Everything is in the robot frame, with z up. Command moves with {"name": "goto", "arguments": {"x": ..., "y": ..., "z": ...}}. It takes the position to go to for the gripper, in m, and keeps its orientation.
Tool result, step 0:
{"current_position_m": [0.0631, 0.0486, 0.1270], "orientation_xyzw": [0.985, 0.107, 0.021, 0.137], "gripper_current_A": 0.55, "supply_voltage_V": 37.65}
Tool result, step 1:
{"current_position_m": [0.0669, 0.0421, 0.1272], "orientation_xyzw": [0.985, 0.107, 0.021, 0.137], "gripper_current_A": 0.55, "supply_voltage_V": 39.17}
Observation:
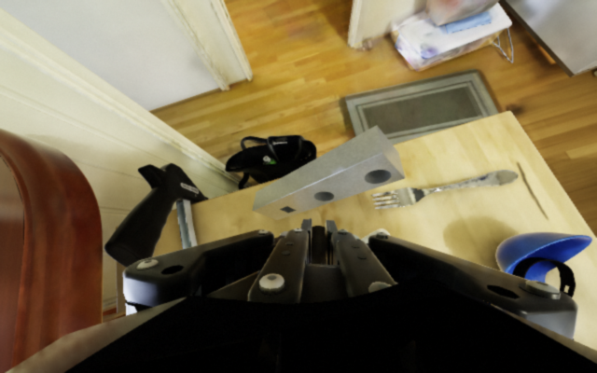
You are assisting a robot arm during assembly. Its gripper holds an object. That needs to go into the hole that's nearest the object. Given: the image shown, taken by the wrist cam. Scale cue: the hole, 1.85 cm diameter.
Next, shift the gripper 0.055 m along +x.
{"name": "goto", "arguments": {"x": 0.1219, "y": 0.0421, "z": 0.1272}}

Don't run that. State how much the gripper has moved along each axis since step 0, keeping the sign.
[0.0038, -0.0065, 0.0002]
